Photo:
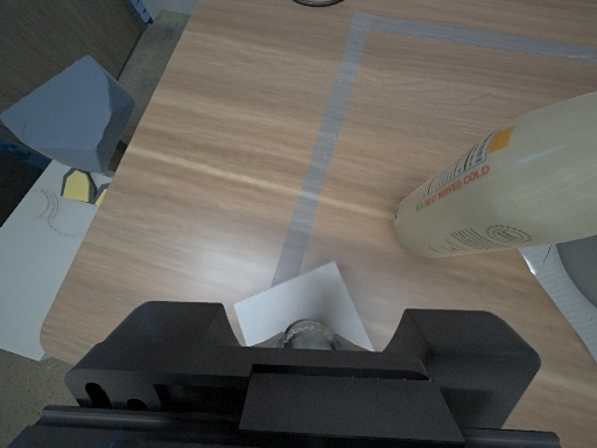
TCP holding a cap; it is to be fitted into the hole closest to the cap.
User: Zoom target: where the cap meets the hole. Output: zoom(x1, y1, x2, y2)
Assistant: zoom(250, 290, 380, 420)
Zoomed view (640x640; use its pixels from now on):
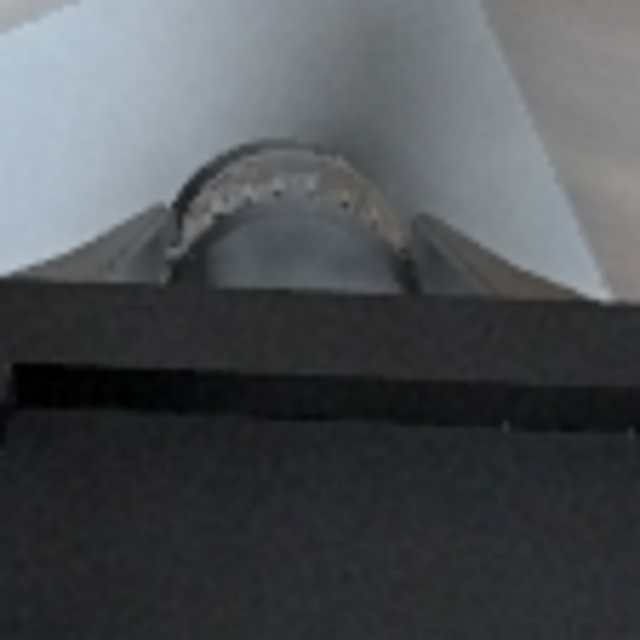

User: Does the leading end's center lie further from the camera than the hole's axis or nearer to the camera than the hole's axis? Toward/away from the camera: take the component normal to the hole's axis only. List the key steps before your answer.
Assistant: Leading end at [290, 277], hole at [278, 274]
Gap along the axis ≈ 14.0 mm
Pushed straight in, it lands at [290, 246]
Its miss has a component of 27.7 px nearer to the camera
Scale that way ≈ 7.28 px/mm
Offset = 27.7 / 7.28 = 3.8 mm
=> nearer

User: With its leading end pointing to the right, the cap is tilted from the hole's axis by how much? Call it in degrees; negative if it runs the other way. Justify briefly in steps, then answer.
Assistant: Leading end at [290, 277]
10 mm back along its center line: [291, 300]
If it were straight, that would be at [290, 302]
The difference has a component of 0.3 px to the right
At about 7.7 px/mm, that's 0.3 / 7.7 = 0.0 mm
Its back end leans asin(0.0 / 10) = 0° that way
=> 0

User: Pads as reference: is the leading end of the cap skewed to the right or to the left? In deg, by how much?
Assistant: Hard to tell from this view: probably between 22 degrees left and 16 degrees right. I'd look again from closer, or from another side.

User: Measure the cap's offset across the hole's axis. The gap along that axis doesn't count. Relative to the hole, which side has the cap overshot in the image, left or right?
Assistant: Right
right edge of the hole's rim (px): [404, 279]
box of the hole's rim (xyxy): [155, 140, 404, 414]
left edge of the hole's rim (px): [154, 268]
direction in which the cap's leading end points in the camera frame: [0.04, 0.24, 0.97]
